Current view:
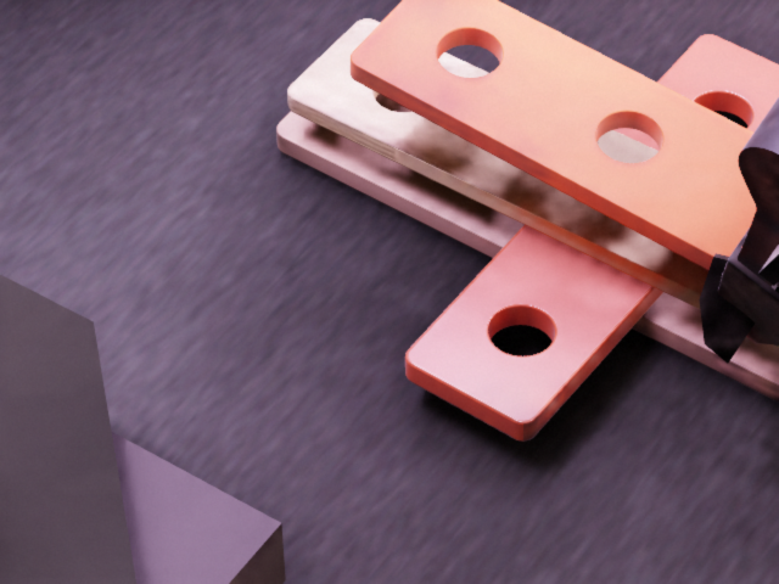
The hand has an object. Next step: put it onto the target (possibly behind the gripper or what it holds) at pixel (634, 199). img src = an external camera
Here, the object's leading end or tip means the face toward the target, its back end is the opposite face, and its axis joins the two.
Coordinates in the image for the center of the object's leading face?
[627, 155]

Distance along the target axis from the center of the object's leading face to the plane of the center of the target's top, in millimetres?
14.8 mm

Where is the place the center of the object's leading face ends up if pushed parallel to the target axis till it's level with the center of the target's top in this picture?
[623, 210]

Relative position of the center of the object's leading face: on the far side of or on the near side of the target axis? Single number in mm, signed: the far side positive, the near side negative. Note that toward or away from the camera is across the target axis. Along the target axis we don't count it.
-3.2

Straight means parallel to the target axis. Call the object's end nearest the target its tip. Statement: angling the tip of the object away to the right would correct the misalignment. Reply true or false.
true

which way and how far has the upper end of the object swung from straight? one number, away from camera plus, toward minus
-5°

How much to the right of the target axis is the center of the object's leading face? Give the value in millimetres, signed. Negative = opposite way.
-1.9
